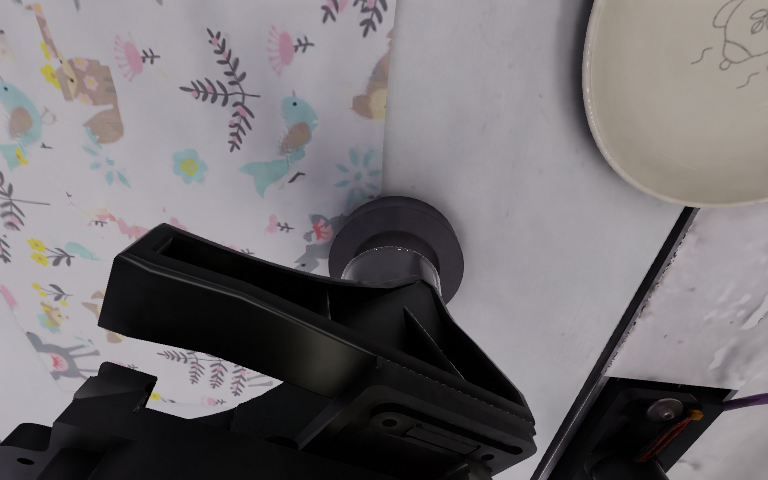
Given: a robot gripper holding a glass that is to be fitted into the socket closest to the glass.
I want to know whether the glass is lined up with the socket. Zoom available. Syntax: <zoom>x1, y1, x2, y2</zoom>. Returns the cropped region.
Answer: <zoom>280, 150, 510, 380</zoom>
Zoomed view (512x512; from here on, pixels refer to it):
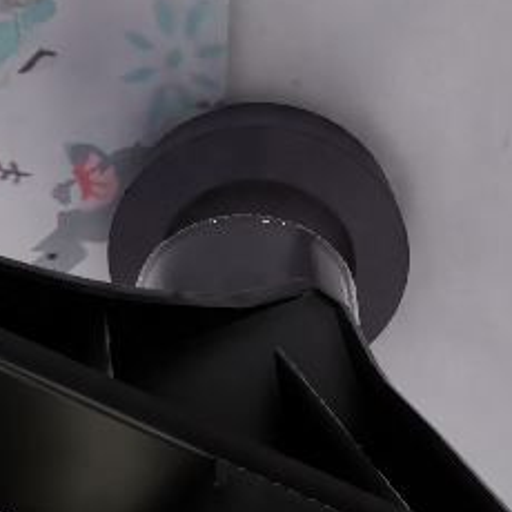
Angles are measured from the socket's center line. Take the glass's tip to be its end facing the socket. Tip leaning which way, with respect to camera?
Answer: Toward the camera.
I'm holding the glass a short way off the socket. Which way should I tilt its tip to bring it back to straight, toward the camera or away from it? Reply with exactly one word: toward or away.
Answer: away
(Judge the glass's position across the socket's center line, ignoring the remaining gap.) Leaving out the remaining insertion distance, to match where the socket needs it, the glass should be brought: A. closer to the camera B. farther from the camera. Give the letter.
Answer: B
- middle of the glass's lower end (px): [245, 303]
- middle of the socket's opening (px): [256, 268]
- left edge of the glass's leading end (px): [135, 300]
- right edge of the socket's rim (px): [355, 274]
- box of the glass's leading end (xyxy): [136, 213, 355, 379]
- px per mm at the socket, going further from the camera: 2.6
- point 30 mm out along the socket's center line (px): [254, 322]
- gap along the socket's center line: 31.5 mm
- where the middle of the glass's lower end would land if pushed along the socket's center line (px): [248, 248]
